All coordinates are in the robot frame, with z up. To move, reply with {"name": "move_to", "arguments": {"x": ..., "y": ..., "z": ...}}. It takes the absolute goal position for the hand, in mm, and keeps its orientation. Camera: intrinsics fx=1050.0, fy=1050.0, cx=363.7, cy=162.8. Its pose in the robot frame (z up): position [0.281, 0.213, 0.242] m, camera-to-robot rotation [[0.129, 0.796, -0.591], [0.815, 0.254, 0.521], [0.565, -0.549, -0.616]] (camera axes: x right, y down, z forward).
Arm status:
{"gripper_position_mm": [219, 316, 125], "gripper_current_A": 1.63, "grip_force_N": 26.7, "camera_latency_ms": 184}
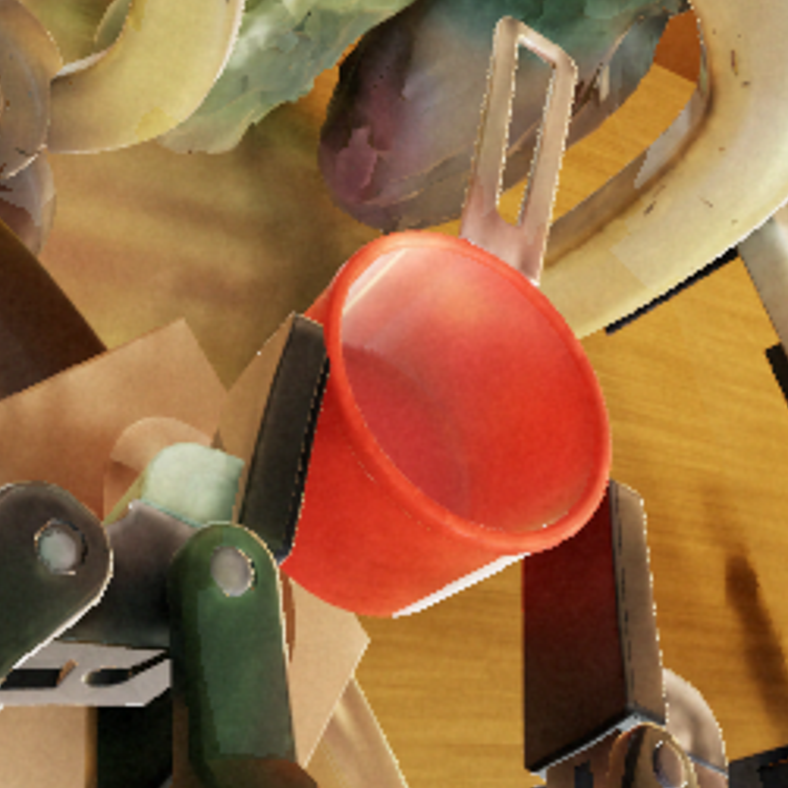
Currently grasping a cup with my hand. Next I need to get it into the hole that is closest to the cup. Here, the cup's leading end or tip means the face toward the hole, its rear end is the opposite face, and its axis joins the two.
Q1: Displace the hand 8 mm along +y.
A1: {"name": "move_to", "arguments": {"x": 219, "y": 324, "z": 125}}
